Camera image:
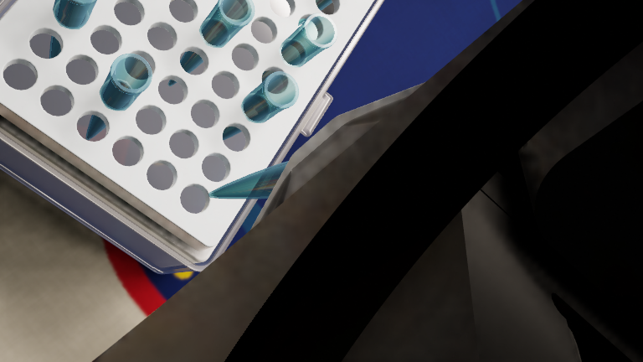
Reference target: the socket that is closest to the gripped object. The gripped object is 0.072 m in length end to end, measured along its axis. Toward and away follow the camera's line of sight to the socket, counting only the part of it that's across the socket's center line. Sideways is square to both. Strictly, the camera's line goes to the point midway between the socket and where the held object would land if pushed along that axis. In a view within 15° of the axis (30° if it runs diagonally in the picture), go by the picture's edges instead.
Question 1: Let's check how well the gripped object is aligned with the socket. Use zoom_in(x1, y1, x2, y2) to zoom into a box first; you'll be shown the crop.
zoom_in(110, 140, 270, 300)
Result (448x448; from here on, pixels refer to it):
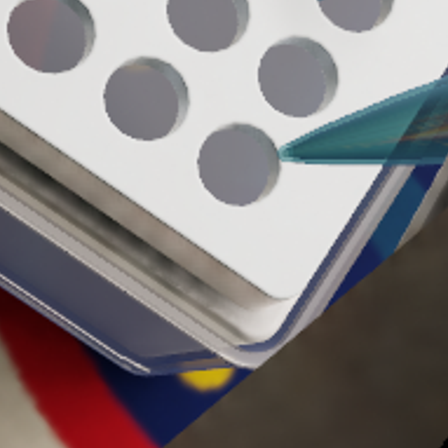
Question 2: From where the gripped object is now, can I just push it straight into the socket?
No. Tilt the gripped object's back end 5.6° up in the image, pivoting on its leading end. Move the gripped object 3.0 mm away from the camera. Then push it straight in.
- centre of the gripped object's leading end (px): [285, 153]
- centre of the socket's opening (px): [239, 164]
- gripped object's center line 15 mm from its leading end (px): [353, 139]
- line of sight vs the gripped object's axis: 20.9°
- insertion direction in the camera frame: [-0.42, 0.16, 0.90]
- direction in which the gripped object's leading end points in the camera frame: [-0.48, 0.09, 0.87]
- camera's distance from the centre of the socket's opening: 20.4 cm
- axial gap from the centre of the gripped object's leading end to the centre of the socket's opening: 22.5 mm
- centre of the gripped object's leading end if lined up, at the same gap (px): [310, 127]
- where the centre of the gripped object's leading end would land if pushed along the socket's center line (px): [216, 188]
